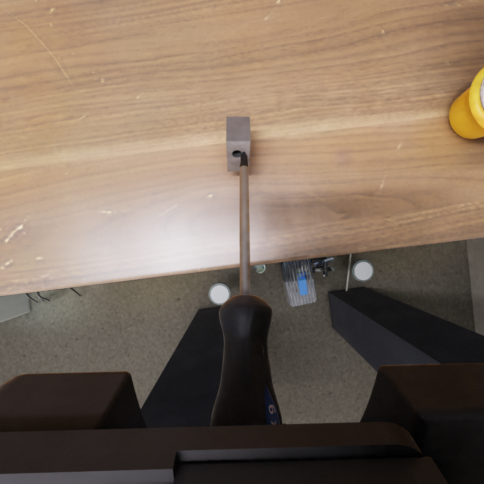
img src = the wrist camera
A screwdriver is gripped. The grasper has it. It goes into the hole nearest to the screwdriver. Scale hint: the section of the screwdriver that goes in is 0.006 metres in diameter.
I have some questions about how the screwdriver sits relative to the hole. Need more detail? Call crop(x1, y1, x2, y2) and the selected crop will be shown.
crop(190, 100, 290, 200)
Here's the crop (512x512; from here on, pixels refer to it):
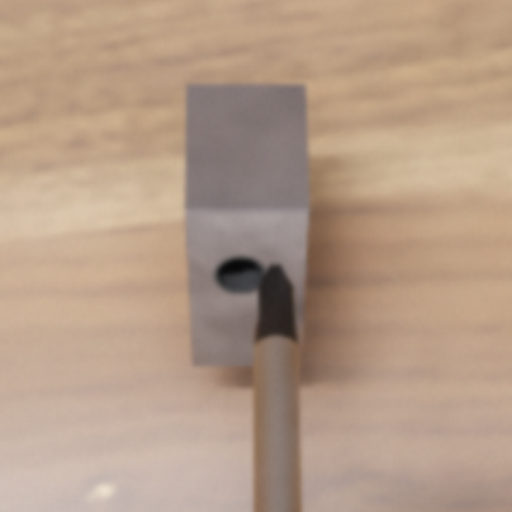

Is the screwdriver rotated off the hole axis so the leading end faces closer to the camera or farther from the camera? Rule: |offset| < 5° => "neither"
neither

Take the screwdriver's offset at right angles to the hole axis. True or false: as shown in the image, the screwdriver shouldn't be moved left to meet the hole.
False

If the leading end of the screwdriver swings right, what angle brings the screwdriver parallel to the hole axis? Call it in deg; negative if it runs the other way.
-1

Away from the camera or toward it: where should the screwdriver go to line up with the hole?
Away from it

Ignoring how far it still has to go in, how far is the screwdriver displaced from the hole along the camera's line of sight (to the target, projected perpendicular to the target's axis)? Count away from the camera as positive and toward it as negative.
-7.3 mm

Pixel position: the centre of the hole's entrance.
(240, 275)

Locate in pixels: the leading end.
(275, 267)

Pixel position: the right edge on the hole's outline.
(264, 275)

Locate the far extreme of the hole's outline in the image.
(240, 292)

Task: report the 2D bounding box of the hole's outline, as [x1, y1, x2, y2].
[217, 258, 264, 291]

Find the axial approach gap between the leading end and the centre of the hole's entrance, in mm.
5.2 mm

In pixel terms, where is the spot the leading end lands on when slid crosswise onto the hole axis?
(240, 304)

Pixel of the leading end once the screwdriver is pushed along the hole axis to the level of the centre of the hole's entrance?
(274, 237)

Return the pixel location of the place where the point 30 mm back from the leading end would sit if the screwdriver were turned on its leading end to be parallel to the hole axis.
(278, 449)
